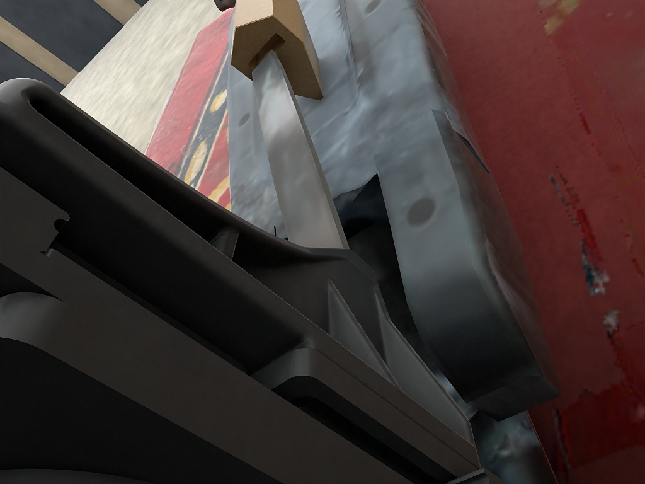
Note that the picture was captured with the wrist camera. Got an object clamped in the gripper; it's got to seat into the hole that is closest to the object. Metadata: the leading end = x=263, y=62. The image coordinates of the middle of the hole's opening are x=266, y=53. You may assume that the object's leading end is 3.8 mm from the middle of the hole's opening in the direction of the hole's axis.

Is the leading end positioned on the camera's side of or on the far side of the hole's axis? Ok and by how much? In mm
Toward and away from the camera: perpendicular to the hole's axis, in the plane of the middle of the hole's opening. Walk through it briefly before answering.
Leading end at x=263, y=62, hole at x=266, y=53
Gap along the axis ≈ 3.8 mm
Pushed straight in, it lands at x=263, y=58
Its miss has a component of 5.2 px away from the camera
Scale that way ≈ 1.99 px/mm
Offset = 5.2 / 1.99 = 2.6 mm
So: far side, 2.6 mm
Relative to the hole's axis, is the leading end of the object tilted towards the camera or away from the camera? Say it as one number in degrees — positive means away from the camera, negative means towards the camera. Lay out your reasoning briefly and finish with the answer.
If it were straight, the object would be seen about 27° from end-on
It's seen about 34° from end-on
Its back end leans 34 - 27 = 7° away from the camera, so its leading end points towards the camera
So: -7
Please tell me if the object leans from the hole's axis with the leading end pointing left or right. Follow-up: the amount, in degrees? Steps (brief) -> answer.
Leading end at x=263, y=62
50 mm back along its center line: x=283, y=130
If it were straight, that would be at x=264, y=121
The difference has a component of 19.4 px right
At about 2.43 px/mm, that's 19.4 / 2.43 = 8.0 mm
Its back end leans asin(8.0 / 50) = 9° that way, so its leading end points left
So: left, 9°
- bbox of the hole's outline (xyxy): [246, 32, 286, 73]
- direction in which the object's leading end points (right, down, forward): [-0.23, -0.78, 0.58]
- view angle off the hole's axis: 26°
